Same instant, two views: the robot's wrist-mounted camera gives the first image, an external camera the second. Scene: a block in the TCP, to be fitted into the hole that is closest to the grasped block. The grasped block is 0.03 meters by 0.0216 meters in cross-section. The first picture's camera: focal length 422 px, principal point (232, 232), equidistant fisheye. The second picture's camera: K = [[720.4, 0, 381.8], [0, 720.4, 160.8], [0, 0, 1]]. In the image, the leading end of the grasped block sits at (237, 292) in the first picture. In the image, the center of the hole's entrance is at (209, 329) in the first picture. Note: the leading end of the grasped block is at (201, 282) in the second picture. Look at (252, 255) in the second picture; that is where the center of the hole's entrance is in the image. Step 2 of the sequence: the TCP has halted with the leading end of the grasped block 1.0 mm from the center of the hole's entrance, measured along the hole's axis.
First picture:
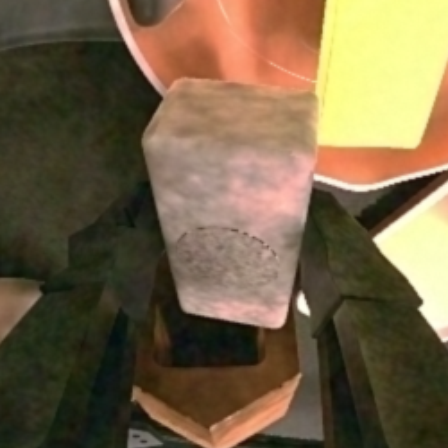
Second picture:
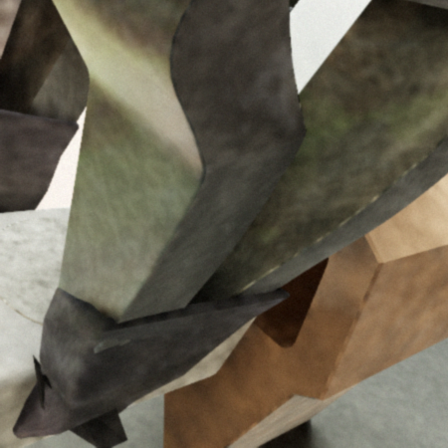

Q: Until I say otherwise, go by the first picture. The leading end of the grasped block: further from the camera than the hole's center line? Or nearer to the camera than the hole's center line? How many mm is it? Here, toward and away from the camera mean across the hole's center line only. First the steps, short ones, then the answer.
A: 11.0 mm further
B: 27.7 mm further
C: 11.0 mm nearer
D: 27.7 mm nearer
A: The first picture: leading end at (237, 292), hole at (209, 329)
The second picture: leading end at (201, 282), hole at (252, 255)
Let g be the gap along the axis, d the offset away from the first picture's camera, and s the offset to the right in the first picture
s ≈ 9.0 mm
In the first picture it looks 9.6 mm out along the axis: 0.43 g + 0.9 d - 0.08 s = 9.6
In the second picture it looks 10.5 mm out along the axis: 0.71 g + 0.44 d + 0.55 s = 10.5
Solving: g = 1.0 mm, d = 11.0 mm
=> A

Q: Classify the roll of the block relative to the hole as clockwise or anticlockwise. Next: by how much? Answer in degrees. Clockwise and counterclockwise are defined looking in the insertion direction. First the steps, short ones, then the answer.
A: Across its leading end, its midline runs from (189, 283) to (287, 300)
Matched to the hole, that would run from (187, 293) to (287, 290)
So it's rolled about 13° clockwise
=> 13° clockwise
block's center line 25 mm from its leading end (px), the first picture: (237, 241)
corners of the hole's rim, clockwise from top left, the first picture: (157, 296), (261, 293), (266, 365), (152, 367)
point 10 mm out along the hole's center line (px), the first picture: (206, 313)
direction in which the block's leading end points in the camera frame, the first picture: [0.01, 0.61, 0.79]
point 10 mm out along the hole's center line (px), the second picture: (211, 264)
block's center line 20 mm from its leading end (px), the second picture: (111, 303)
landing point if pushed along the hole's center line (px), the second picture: (205, 281)
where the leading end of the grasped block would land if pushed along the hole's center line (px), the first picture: (237, 293)
